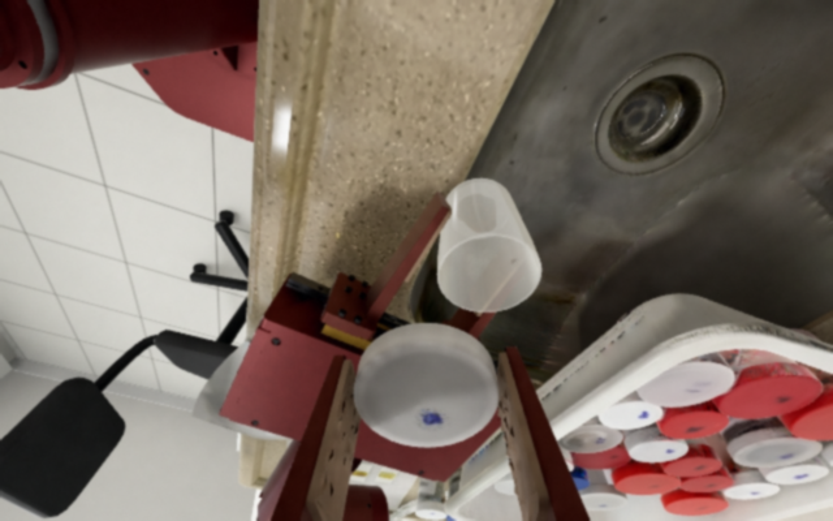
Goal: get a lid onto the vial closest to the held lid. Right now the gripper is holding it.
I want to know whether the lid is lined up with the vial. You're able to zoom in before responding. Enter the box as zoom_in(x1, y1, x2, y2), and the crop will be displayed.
zoom_in(290, 130, 610, 450)
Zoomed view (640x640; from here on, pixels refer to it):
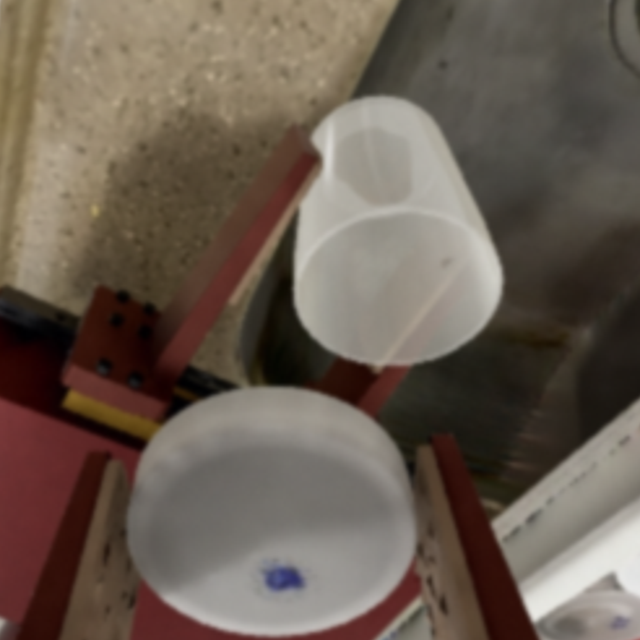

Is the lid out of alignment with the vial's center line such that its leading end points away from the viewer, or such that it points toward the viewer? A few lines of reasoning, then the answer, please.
Leading end at [271, 496]
10 mm back along its center line: [271, 548]
If it were straight, that would be at [267, 557]
The difference has a component of 7.5 px toward the viewer
At about 3.57 px/mm, that's 7.5 / 3.57 = 2.1 mm
Its tail end leans asin(2.1 / 10) = 12° that way, so its leading end points away from the viewer
So: away

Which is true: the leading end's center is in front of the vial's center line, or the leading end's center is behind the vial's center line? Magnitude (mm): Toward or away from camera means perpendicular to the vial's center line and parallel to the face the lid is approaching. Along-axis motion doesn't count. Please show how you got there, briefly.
Leading end at [271, 496], vial at [396, 295]
Gap along the axis ≈ 37.7 mm
Pushed straight on, it lands at [280, 330]
Its miss has a component of 32.0 px away from the viewer
Scale that way ≈ 3.72 px/mm
Offset = 32.0 / 3.72 = 8.6 mm
So: behind, 8.6 mm

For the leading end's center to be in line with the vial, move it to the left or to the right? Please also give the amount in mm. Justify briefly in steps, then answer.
Leading end at [271, 496], vial at [396, 295]
Gap along the axis ≈ 37.7 mm
Pushed straight on, it lands at [280, 330]
Its miss has a component of 116.8 px to the left
Scale that way ≈ 5.05 px/mm
Offset = 116.8 / 5.05 = 23.1 mm
So: right, 23.1 mm
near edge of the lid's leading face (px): [256, 384]
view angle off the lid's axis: 46°
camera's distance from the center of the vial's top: 12.7 cm
